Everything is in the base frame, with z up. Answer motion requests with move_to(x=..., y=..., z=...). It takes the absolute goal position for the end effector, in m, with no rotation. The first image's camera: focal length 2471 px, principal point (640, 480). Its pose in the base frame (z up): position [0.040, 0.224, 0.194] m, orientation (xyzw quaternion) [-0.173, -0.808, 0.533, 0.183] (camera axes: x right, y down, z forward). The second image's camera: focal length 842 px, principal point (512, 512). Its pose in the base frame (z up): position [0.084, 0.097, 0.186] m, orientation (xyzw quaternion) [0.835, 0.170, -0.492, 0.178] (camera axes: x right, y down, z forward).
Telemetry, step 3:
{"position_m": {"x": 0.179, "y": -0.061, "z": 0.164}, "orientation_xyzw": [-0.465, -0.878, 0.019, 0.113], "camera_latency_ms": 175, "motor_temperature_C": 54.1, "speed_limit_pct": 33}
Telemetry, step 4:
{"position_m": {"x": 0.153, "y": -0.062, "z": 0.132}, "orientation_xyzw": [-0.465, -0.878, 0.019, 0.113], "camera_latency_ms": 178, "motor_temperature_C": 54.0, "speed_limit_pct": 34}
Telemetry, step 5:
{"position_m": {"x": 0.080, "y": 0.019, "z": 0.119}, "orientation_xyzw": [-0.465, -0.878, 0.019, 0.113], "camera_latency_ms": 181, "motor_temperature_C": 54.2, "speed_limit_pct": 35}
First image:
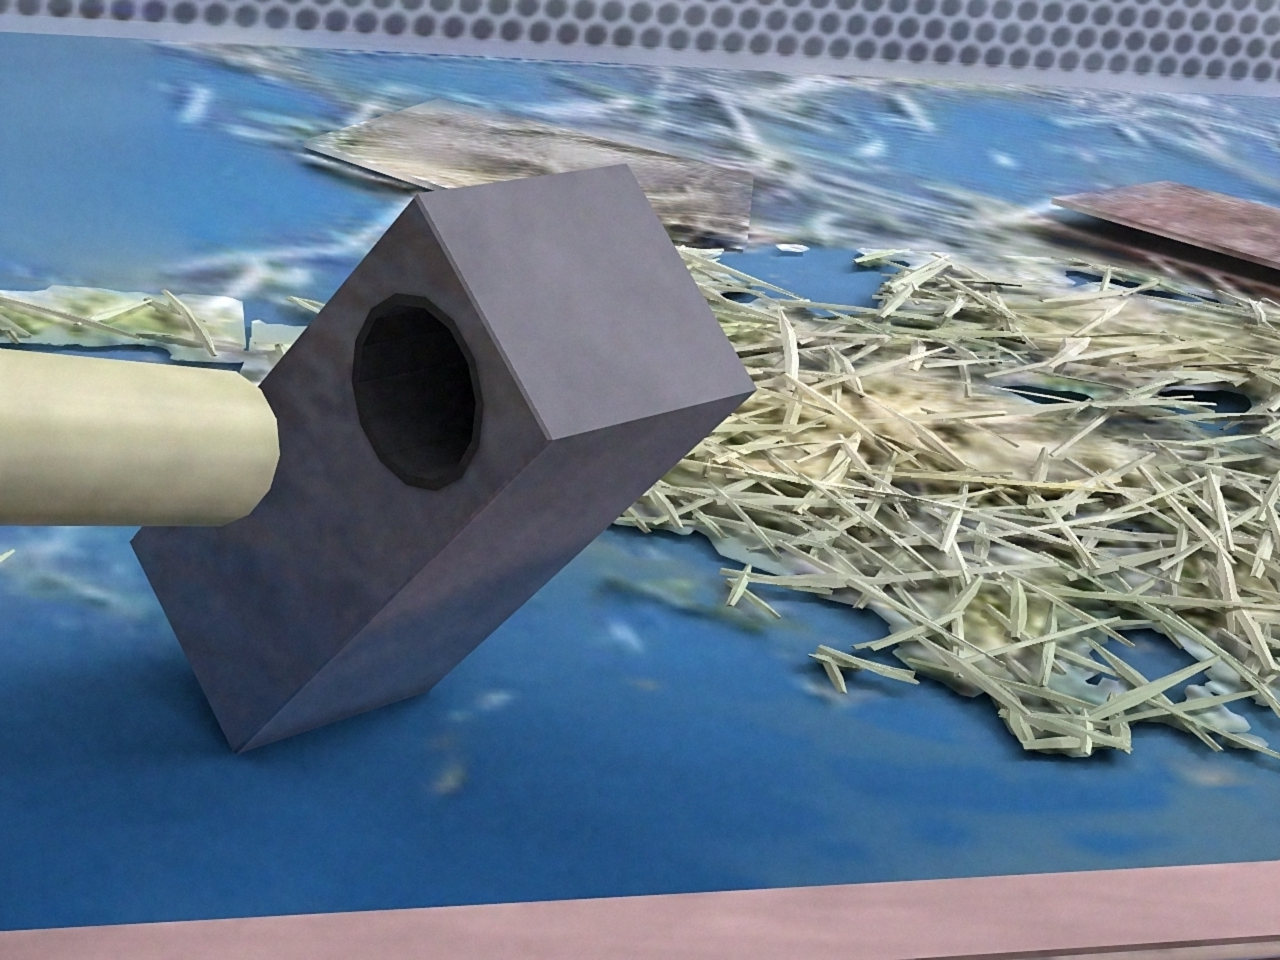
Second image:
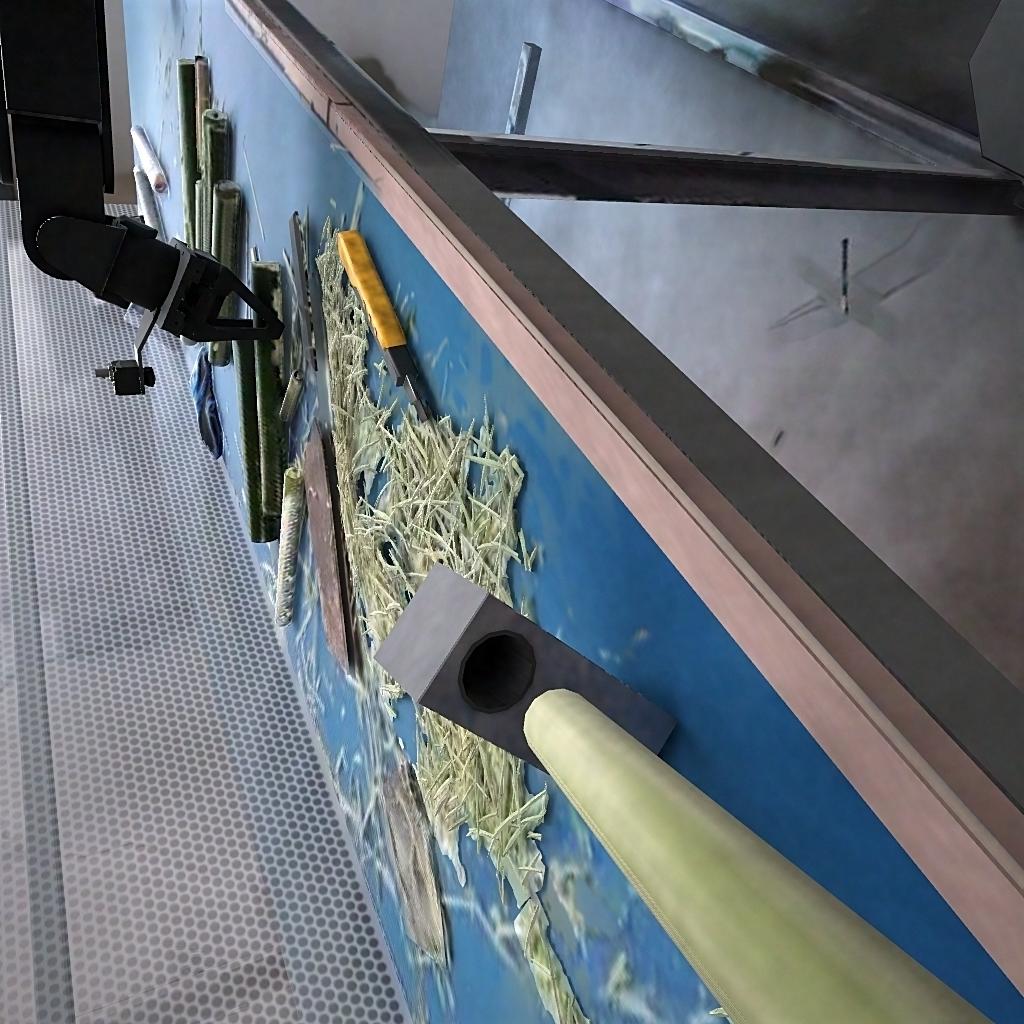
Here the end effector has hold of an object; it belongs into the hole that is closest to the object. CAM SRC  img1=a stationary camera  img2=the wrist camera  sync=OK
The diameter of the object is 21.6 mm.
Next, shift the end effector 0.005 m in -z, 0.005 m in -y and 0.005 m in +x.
move_to(x=0.085, y=0.014, z=0.114)

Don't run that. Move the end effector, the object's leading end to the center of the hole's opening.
move_to(x=0.050, y=0.017, z=0.124)

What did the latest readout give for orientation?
[-0.465, -0.878, 0.019, 0.113]

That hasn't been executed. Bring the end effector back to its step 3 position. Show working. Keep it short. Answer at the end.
Now at {"x": 0.080, "y": 0.019, "z": 0.119}
Move by {"x": 0.099, "y": -0.080, "z": 0.045}
x: 0.080 + 0.099 = 0.179
y: 0.019 - 0.080 = -0.061
z: 0.119 + 0.045 = 0.164
Final answer: move_to(x=0.179, y=-0.061, z=0.164)
